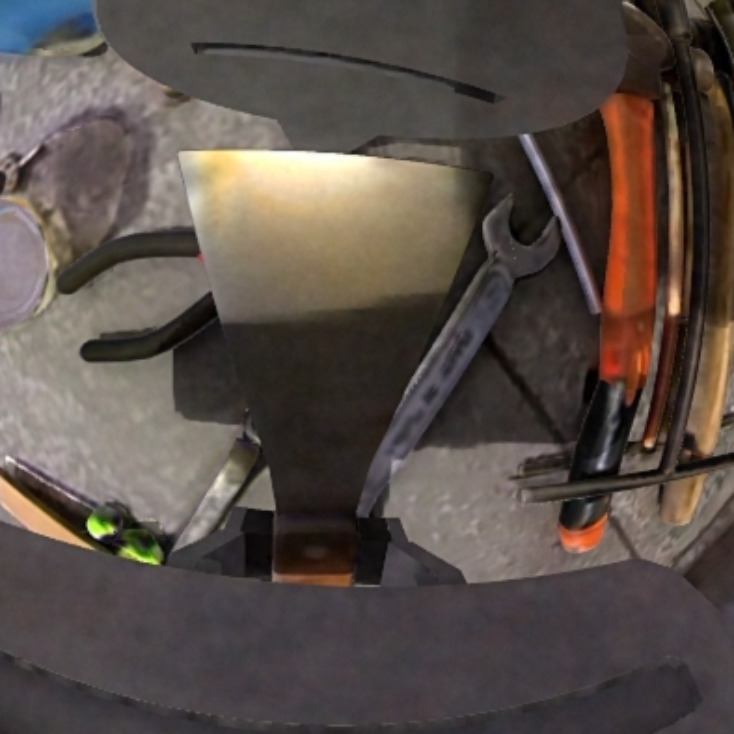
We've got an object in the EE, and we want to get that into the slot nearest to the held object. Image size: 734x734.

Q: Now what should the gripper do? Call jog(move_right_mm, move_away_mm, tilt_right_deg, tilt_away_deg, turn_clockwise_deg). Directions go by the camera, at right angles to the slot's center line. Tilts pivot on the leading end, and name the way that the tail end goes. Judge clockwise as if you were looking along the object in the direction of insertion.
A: jog(-0.1, 3.7, -3, -13, 0)
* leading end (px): [342, 152]
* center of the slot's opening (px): [354, 63]
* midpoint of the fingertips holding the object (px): [314, 529]
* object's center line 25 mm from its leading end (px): [333, 277]
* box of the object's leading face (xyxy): [177, 149, 493, 171]
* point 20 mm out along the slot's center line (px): [342, 151]
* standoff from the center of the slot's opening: 21.1 mm
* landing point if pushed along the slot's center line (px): [356, 55]
